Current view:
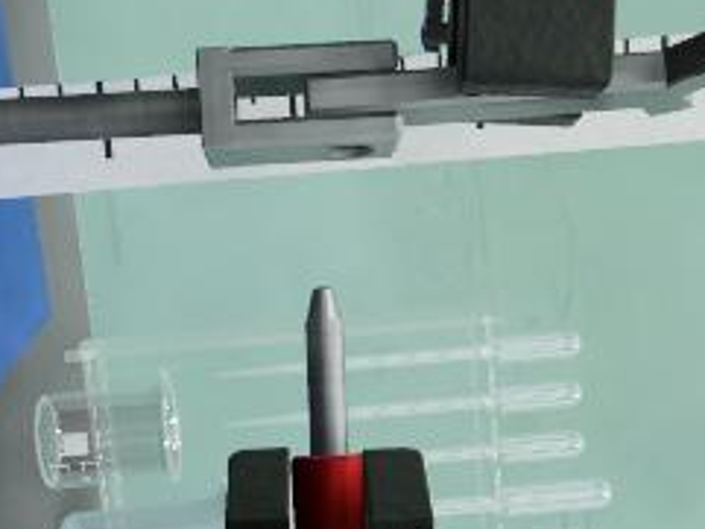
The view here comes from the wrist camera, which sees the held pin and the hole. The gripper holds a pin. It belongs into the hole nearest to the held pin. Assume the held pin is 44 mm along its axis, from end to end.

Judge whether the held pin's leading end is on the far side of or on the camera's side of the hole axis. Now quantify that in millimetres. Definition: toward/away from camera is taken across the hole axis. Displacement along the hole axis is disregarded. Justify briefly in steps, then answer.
Leading end at (322, 288), hole at (348, 151)
Gap along the axis ≈ 18.5 mm
Pushed straight in, it lands at (313, 145)
Its miss has a component of 7.8 px towards the camera
Scale that way ≈ 1.81 px/mm
Offset = 7.8 / 1.81 = 4.3 mm
Final answer: camera's side, 4.3 mm
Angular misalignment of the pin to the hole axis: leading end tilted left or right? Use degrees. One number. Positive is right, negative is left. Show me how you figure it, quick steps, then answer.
Leading end at (322, 288)
30 mm back along its center line: (332, 518)
If it were straight, that would be at (336, 518)
The difference has a component of 4.6 px left
At about 7.69 px/mm, that's 4.6 / 7.69 = 0.6 mm
Its back end leans asin(0.6 / 30) = 1° that way, so its leading end points right
Final answer: 1
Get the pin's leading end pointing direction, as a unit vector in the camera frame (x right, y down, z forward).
[-0.04, -1.00, 0.00]
